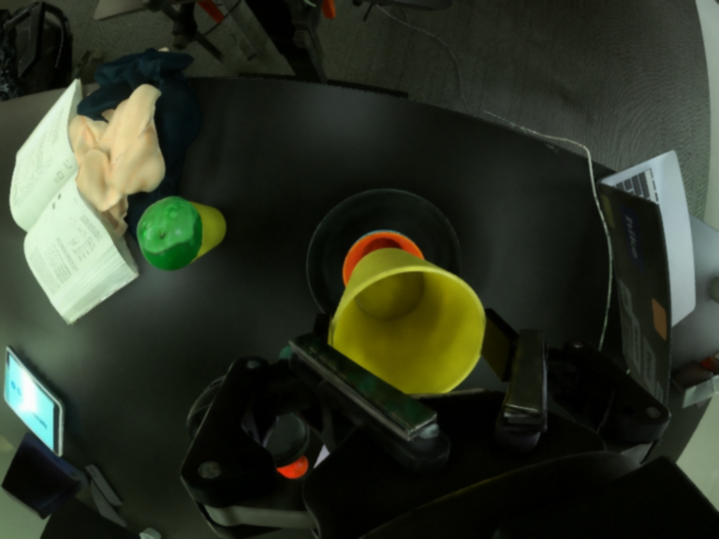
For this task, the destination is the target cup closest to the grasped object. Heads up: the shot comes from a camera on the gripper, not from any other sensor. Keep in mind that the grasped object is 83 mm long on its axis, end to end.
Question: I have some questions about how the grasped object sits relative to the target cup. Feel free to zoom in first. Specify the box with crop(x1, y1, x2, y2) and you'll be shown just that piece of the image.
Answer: crop(250, 120, 490, 360)
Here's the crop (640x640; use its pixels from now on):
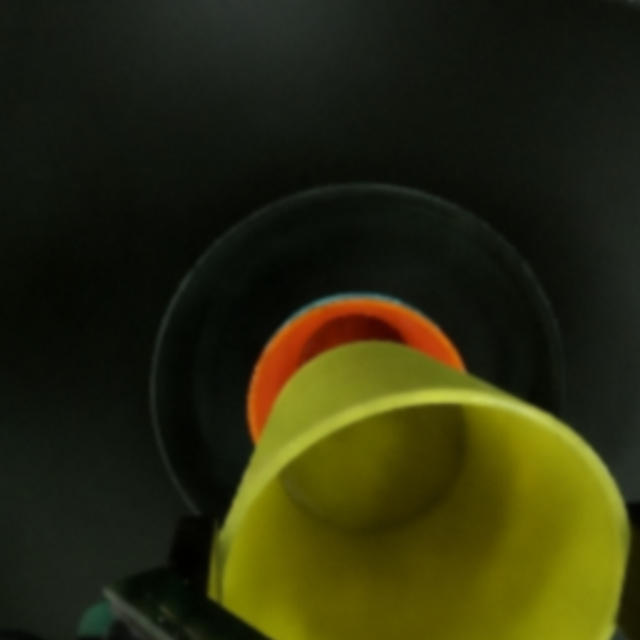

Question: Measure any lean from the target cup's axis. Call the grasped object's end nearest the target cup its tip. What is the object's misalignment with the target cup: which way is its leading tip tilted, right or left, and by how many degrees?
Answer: Left, 6 degrees

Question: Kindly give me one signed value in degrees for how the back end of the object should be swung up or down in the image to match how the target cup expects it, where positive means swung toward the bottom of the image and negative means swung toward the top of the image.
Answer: -6°

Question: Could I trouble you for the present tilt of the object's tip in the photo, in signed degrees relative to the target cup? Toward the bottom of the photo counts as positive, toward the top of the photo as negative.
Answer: -6°

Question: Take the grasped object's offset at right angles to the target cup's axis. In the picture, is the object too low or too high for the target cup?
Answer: It's too high in the picture.

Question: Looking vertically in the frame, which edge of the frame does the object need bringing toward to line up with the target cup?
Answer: The bottom edge
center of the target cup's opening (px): x=360, y=410
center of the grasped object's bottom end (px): x=369, y=440
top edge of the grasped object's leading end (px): x=372, y=339
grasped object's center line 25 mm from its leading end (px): x=383, y=475
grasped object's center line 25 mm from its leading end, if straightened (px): x=372, y=465
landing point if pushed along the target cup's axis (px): x=362, y=388
